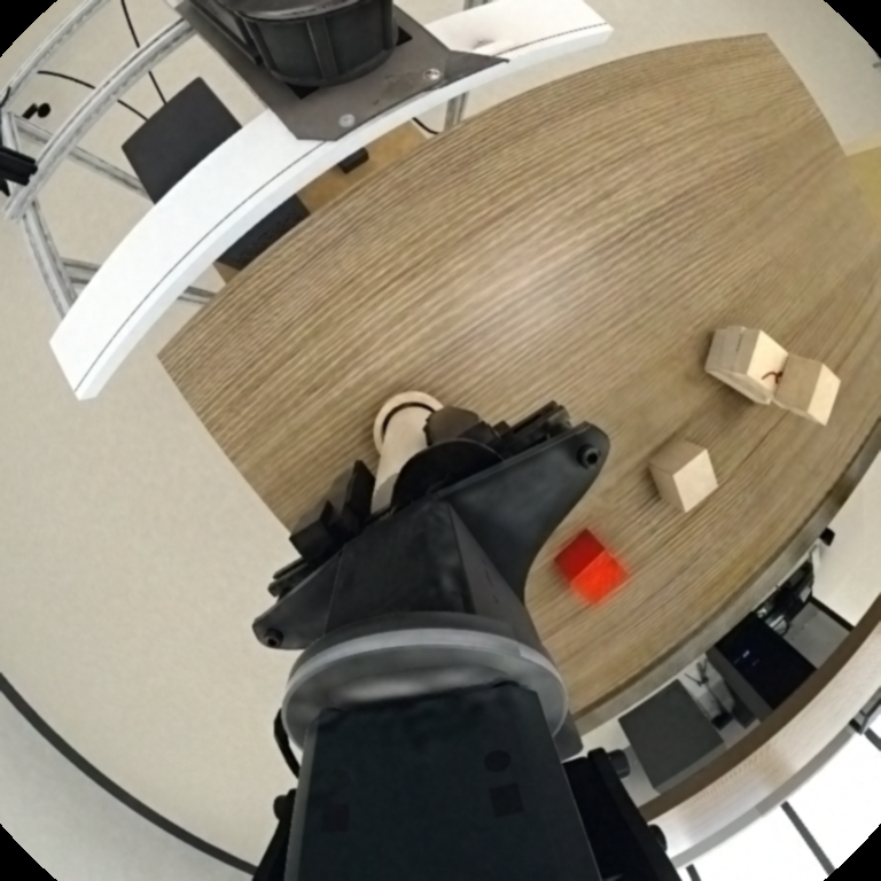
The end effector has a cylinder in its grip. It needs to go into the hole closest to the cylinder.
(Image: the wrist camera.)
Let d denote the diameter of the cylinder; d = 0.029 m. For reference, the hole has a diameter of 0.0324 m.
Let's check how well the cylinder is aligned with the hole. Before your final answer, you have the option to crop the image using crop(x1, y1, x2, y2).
crop(350, 330, 470, 450)
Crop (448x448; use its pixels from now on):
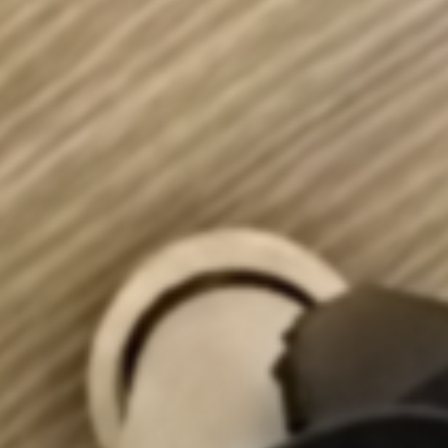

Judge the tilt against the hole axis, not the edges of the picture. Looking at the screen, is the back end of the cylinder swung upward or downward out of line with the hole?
downward

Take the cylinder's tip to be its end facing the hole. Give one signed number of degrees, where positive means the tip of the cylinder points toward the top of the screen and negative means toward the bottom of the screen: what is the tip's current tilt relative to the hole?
3
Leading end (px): (239, 391)
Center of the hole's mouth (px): (234, 388)
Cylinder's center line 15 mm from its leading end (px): (241, 422)
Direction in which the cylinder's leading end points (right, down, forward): [-0.08, -0.27, 0.96]

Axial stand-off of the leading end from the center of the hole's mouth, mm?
Can't tell exactly when looking along the axis: roughly 0 to 18 mm. A side view would help.
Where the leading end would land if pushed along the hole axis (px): (239, 389)
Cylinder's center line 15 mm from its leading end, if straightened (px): (239, 415)
